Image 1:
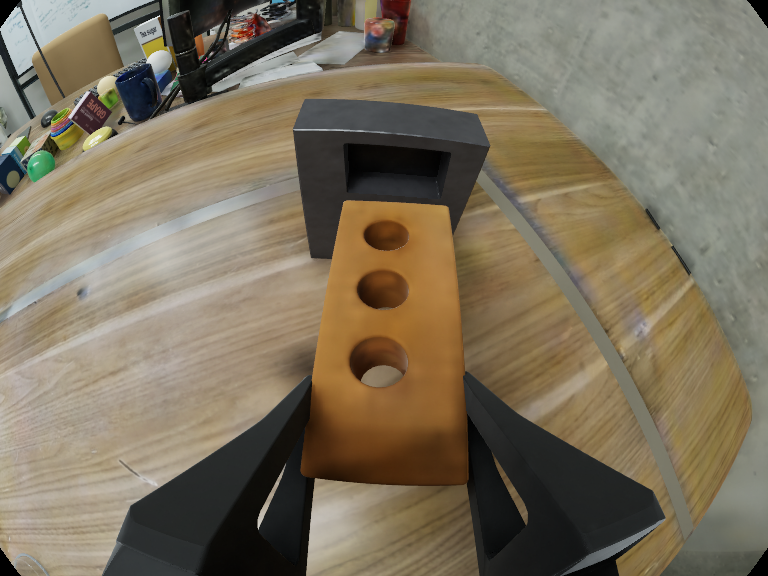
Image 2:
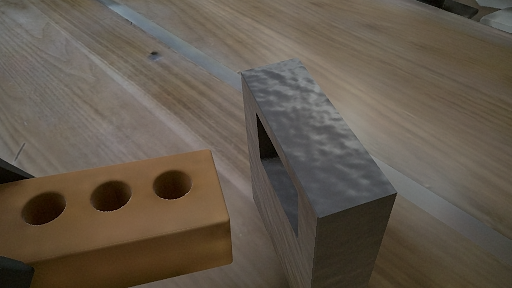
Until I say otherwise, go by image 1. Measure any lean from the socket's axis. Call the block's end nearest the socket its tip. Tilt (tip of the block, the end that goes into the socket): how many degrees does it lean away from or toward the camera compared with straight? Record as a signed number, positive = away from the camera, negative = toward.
5°
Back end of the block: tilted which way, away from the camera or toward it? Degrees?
Toward the camera, 5°
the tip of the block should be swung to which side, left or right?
left
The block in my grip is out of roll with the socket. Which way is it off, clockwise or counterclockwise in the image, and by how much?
Counterclockwise, by 5°.
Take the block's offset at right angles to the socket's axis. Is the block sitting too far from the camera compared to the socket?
Yes
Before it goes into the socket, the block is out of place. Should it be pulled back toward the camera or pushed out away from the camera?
Pulled back
